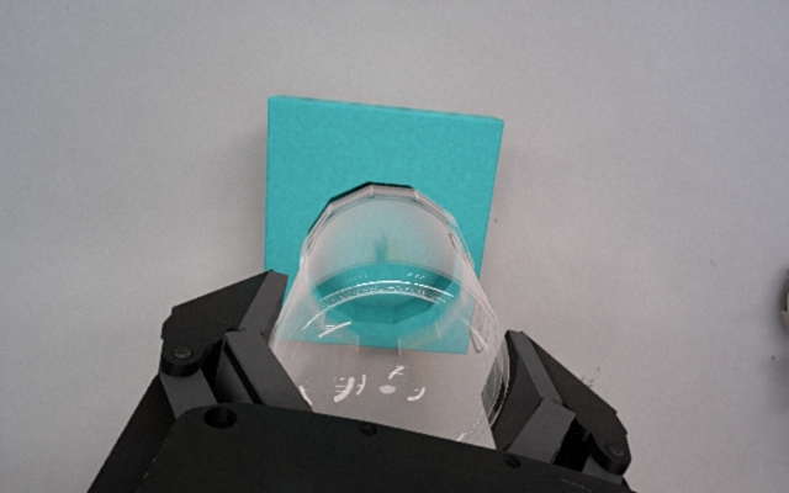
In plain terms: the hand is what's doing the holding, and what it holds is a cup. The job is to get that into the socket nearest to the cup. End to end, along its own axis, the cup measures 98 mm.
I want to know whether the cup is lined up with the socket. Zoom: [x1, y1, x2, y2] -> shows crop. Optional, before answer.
[240, 123, 610, 493]
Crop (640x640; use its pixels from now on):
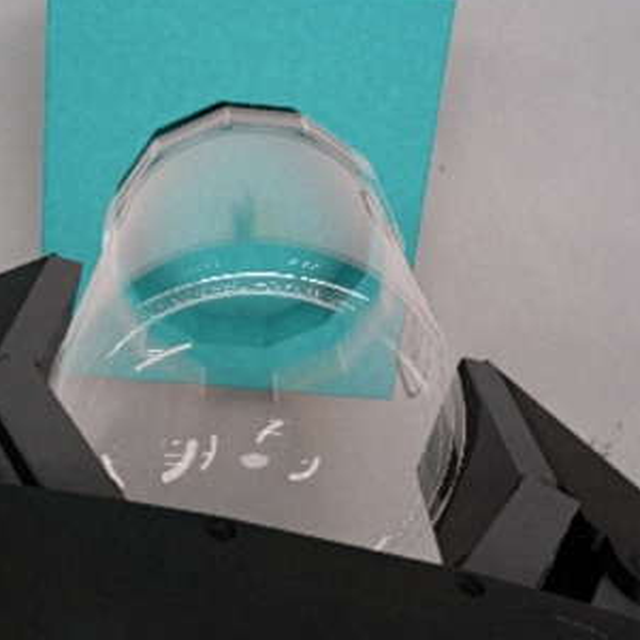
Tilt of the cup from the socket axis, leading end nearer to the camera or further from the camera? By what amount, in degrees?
further, 0.1°
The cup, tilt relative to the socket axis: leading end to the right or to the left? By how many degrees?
left, 0.4°
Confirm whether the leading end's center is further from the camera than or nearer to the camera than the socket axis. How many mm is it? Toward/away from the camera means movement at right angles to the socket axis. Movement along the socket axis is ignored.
nearer, 3.4 mm
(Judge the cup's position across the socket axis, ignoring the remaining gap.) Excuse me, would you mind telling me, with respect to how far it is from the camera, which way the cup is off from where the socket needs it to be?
Too near the camera
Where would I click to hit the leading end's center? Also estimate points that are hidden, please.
(251, 247)
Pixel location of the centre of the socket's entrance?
(244, 230)
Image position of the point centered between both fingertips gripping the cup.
(257, 353)
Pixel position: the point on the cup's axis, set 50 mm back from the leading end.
(253, 328)
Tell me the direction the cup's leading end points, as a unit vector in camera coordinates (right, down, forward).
[-0.02, -0.31, 0.95]
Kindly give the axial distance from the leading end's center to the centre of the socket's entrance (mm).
23.3 mm
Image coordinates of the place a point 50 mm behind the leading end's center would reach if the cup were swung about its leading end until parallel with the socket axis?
(251, 328)
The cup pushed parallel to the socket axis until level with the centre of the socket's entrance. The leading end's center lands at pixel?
(251, 219)
